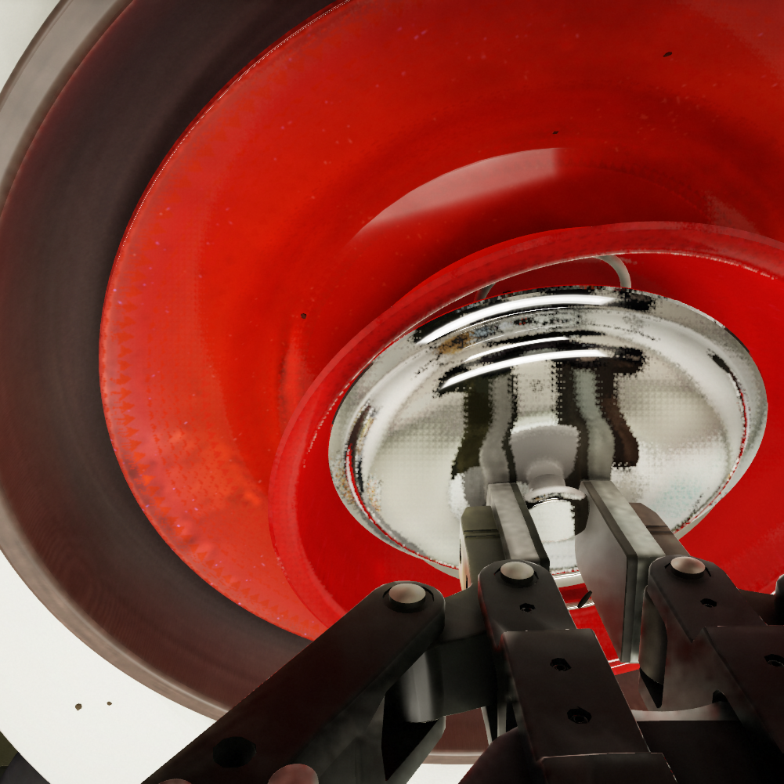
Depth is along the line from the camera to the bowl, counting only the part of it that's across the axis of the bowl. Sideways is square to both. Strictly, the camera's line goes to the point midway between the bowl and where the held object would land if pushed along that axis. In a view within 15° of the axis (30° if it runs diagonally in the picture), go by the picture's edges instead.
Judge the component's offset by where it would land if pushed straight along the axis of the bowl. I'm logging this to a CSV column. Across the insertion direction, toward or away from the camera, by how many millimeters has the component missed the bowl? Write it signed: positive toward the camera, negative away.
33.3

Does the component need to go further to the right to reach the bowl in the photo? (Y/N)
Y

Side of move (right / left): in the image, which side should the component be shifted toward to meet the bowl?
Right

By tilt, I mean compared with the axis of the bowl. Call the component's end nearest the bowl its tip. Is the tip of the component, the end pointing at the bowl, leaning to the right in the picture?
Yes

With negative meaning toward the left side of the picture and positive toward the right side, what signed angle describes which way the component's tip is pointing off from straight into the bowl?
+6°

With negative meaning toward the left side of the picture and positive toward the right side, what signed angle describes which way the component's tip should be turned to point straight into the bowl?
-6°

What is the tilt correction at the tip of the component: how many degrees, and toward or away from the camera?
6° away from the camera

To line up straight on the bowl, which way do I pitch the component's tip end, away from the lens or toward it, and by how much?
Away from the lens, 6°
